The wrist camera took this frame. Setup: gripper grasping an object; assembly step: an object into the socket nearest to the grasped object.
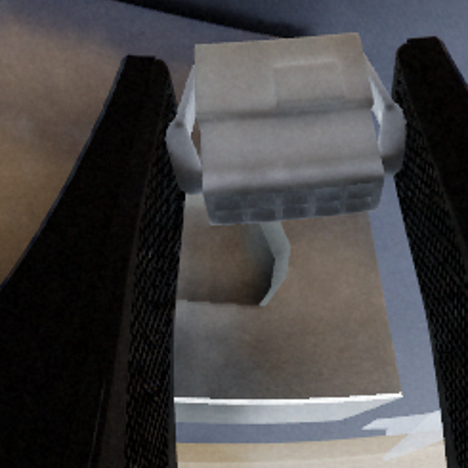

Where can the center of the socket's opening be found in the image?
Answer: (191, 226)
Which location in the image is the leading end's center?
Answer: (286, 150)
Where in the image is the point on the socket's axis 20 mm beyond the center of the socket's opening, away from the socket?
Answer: (229, 179)
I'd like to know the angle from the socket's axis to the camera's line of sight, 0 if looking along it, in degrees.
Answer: 29.2°
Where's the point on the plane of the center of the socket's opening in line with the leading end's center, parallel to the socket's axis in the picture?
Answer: (209, 237)
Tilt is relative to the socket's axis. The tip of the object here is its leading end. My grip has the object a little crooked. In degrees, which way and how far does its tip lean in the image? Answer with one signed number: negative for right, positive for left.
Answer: -23.9°
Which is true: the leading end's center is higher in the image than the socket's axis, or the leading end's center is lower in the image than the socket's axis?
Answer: Lower
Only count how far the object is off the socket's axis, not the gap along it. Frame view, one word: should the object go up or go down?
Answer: up
